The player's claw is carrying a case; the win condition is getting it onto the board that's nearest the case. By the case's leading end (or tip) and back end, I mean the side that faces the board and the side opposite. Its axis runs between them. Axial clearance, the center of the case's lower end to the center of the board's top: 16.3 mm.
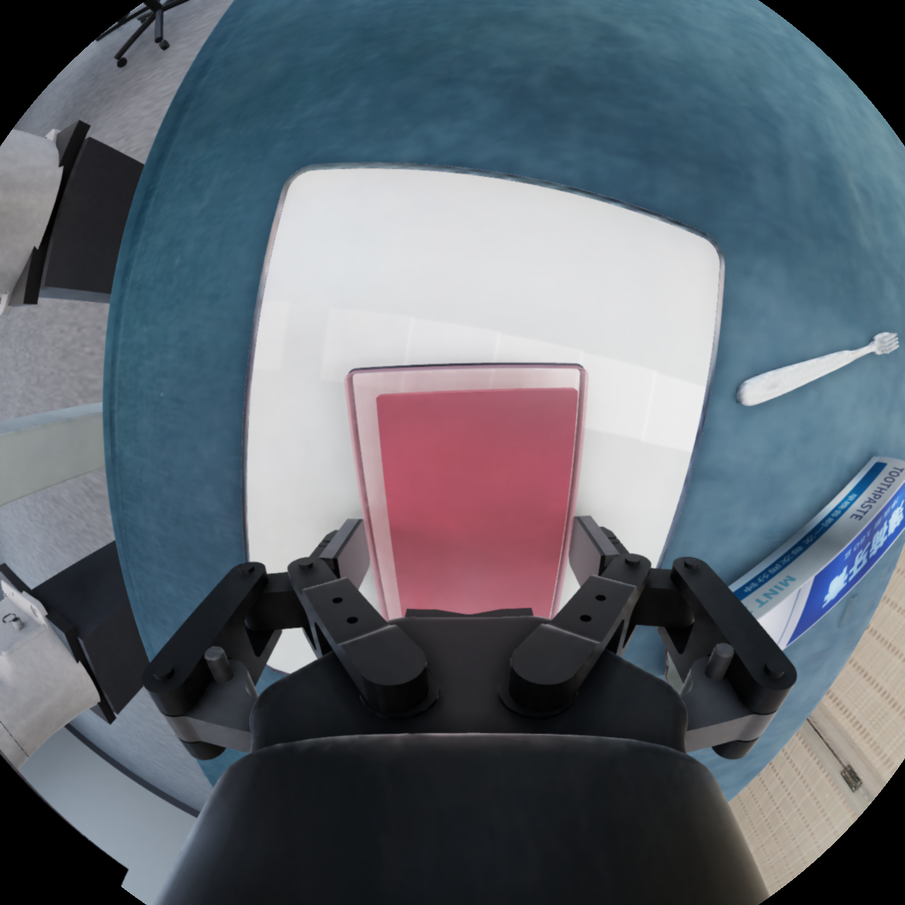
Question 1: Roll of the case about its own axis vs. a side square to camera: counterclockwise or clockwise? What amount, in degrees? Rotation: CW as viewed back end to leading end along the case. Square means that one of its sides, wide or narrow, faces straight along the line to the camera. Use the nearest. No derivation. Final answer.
clockwise, 1 deg
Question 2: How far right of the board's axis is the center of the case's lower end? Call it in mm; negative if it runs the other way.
2.6
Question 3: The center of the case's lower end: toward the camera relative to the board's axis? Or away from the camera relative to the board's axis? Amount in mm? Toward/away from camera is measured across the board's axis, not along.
away, 12.5 mm
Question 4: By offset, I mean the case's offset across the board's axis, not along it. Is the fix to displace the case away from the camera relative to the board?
No
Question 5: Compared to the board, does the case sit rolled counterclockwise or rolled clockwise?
counterclockwise
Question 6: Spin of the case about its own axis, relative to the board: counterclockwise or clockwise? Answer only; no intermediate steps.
counterclockwise
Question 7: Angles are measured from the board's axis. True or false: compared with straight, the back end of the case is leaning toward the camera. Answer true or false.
false
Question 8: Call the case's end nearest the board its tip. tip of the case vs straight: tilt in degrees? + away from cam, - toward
-9°
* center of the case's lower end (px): (469, 532)
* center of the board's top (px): (463, 491)
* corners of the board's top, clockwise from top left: (288, 161), (726, 241), (588, 719), (257, 666)
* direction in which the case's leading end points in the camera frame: [0.03, -0.36, 0.93]
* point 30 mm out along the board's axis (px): (462, 516)
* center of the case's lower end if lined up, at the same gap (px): (463, 504)
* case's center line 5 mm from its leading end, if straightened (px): (469, 537)
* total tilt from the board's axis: 9 deg
